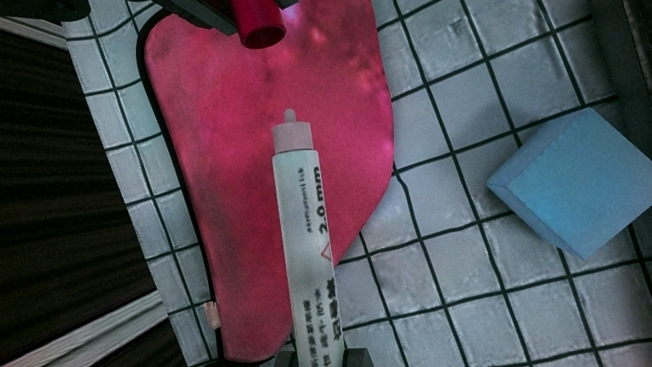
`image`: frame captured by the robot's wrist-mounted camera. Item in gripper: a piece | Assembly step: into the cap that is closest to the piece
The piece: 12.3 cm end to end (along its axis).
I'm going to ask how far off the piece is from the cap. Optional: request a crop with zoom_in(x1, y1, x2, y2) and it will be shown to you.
zoom_in(120, 0, 420, 300)
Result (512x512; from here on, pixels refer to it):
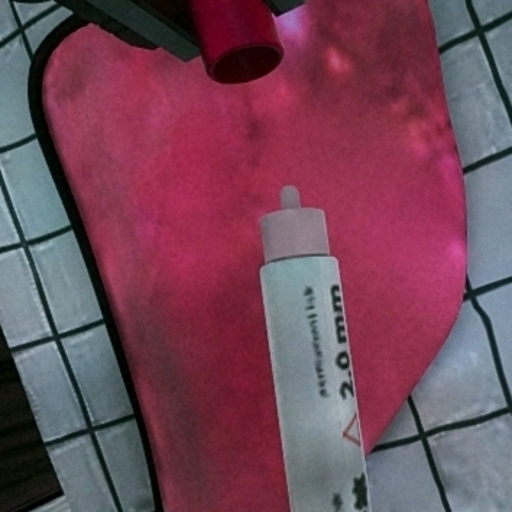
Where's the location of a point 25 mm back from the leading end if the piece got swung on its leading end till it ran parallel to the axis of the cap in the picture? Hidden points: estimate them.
[328, 308]
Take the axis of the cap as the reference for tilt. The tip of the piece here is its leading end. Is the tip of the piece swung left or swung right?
It's swung right.
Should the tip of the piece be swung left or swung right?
It should be swung left.
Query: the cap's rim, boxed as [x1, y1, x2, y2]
[213, 46, 279, 82]
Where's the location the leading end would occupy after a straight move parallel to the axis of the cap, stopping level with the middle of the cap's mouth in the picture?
[245, 54]
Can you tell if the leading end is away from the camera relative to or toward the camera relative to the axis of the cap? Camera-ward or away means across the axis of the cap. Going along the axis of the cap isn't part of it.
Toward
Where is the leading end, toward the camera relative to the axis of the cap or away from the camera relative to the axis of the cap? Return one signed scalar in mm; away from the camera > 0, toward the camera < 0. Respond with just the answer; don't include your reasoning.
-4.5
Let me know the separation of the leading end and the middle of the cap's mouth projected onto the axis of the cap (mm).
26.7 mm
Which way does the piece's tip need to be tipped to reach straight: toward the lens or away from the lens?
Toward the lens, by 2°.
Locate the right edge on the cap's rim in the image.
[279, 55]
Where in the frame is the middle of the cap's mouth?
[246, 65]
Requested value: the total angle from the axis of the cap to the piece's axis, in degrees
10°
